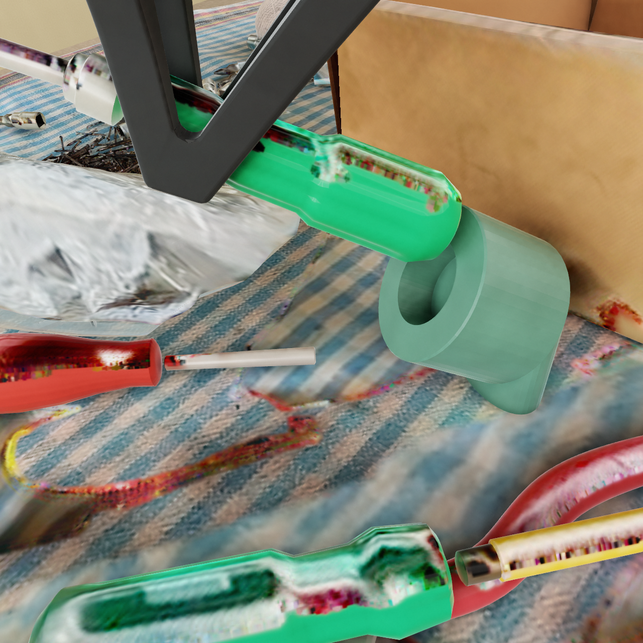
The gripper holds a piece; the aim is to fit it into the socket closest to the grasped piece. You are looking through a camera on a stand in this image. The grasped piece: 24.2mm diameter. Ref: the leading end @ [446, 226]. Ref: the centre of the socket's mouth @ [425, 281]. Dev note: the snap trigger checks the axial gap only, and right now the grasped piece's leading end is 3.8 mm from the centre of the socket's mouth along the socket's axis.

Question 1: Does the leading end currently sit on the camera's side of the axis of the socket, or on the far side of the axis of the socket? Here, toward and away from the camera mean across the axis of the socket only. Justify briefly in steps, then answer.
Leading end at [446, 226], socket at [425, 281]
Gap along the axis ≈ 3.8 mm
Pushed straight in, it lands at [457, 230]
Its miss has a component of 10.9 px towards the camera
Scale that way ≈ 2.17 px/mm
Offset = 10.9 / 2.17 = 5.0 mm
Answer: Camera's side
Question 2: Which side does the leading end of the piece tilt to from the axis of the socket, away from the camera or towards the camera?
Towards
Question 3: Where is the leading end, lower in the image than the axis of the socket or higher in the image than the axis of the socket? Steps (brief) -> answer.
Leading end at [446, 226], socket at [425, 281]
Gap along the axis ≈ 3.8 mm
Pushed straight in, it lands at [457, 230]
Its miss has a component of 58.9 px up in the image
Scale that way ≈ 3.78 px/mm
Offset = 58.9 / 3.78 = 15.6 mm
Answer: Higher
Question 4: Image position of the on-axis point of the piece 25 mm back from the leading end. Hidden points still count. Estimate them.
[358, 194]
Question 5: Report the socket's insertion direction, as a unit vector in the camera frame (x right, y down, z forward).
[0.86, 0.24, 0.44]
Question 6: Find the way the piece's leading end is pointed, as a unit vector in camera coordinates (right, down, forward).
[0.93, 0.28, 0.24]
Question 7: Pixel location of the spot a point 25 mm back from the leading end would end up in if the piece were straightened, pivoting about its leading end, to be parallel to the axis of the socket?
[366, 193]
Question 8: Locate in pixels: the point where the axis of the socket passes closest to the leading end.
[414, 277]
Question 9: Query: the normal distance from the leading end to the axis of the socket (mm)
16.4
